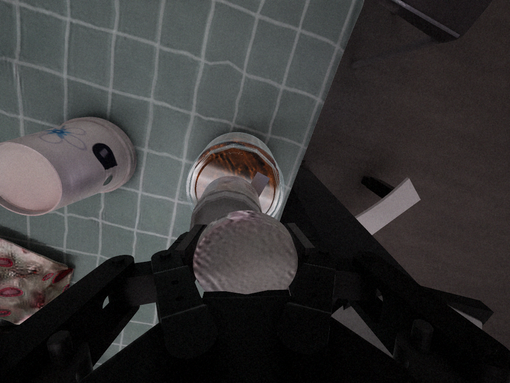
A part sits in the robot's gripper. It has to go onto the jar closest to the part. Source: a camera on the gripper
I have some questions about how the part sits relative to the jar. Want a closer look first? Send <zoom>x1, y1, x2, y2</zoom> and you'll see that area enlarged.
<zoom>130, 100, 340, 310</zoom>
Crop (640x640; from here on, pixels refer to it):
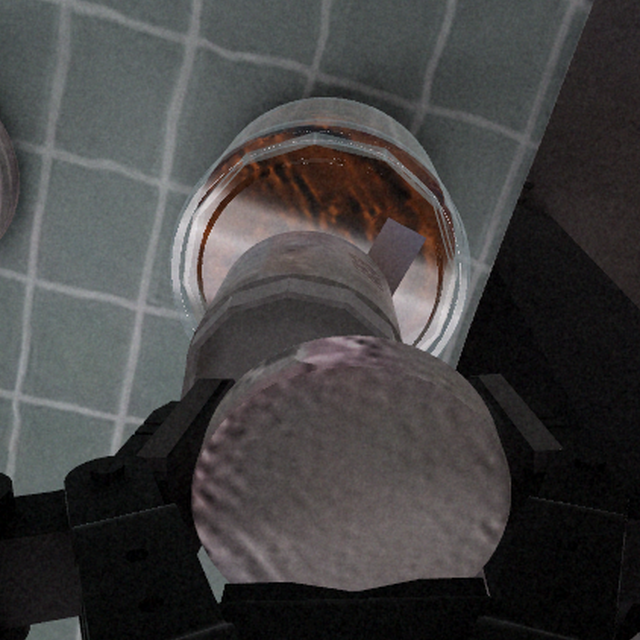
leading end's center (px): (352, 469)
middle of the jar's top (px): (295, 397)
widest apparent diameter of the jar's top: 225 px
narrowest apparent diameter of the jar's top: 197 px
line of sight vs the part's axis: 36°
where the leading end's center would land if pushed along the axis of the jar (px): (351, 399)
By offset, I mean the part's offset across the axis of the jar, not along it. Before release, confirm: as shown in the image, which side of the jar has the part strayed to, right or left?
Right
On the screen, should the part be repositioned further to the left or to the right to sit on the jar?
It should be repositioned further to the left.
